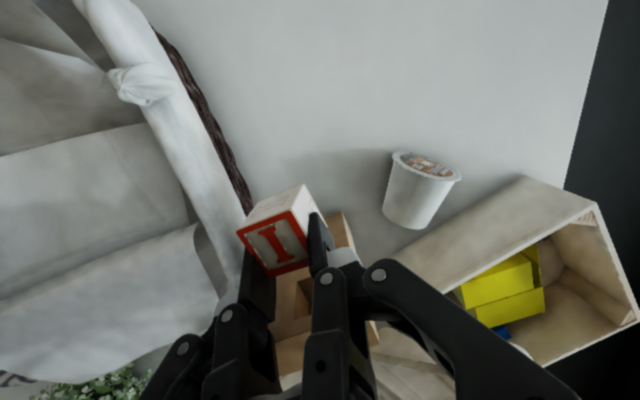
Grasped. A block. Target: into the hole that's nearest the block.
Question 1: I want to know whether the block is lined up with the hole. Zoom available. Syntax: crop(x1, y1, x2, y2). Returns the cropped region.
crop(230, 140, 420, 330)
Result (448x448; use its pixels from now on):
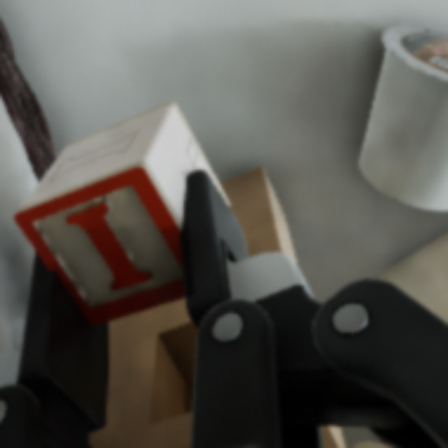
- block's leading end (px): (164, 263)
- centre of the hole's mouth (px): (211, 354)
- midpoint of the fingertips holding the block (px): (139, 229)
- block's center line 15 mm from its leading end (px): (131, 209)
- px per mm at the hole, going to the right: 4.3
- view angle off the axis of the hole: 54°
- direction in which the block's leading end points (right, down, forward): [0.44, 0.83, 0.34]
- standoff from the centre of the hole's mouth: 26.9 mm
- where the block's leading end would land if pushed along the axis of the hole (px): (212, 353)
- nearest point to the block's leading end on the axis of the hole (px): (163, 264)

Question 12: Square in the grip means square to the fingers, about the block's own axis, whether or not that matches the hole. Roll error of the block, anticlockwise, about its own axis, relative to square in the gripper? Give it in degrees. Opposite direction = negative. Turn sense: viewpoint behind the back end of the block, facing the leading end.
-9

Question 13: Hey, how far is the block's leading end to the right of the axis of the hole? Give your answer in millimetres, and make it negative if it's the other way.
+0.3

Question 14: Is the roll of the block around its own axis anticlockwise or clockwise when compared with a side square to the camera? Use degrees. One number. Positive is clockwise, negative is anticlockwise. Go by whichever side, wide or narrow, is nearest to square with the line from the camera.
+29

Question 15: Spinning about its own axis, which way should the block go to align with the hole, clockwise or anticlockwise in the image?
It should go anticlockwise.

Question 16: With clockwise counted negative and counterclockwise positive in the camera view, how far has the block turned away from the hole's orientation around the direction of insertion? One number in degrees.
-10°
